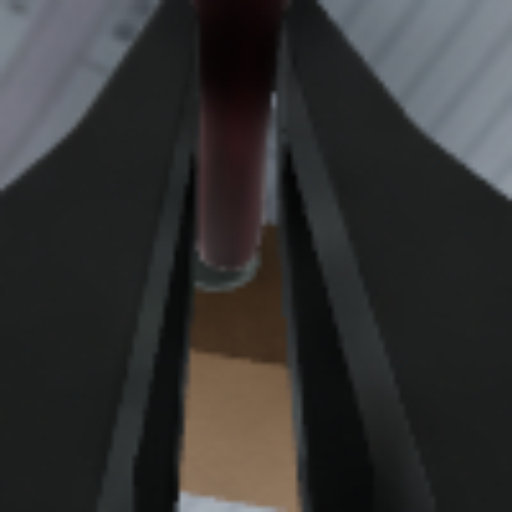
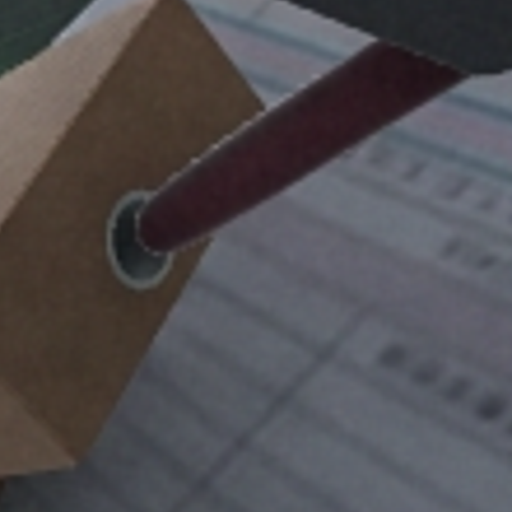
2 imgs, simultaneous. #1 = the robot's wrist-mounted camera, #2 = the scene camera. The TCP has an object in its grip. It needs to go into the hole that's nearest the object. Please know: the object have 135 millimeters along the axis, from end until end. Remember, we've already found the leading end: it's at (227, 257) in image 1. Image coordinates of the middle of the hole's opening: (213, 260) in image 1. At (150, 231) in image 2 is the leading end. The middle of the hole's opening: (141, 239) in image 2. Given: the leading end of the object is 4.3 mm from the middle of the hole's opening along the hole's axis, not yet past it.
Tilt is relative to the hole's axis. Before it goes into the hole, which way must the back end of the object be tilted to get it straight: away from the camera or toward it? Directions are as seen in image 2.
The back end must be tilted 8° away from the camera.

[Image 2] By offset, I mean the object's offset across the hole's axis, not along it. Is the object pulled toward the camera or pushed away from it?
pulled

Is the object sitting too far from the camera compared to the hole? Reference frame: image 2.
No
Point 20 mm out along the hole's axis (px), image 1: (215, 176)
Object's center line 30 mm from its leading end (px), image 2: (337, 110)
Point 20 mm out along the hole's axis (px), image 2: (280, 191)
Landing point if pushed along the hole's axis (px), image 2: (124, 241)
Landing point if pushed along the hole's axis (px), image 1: (226, 273)
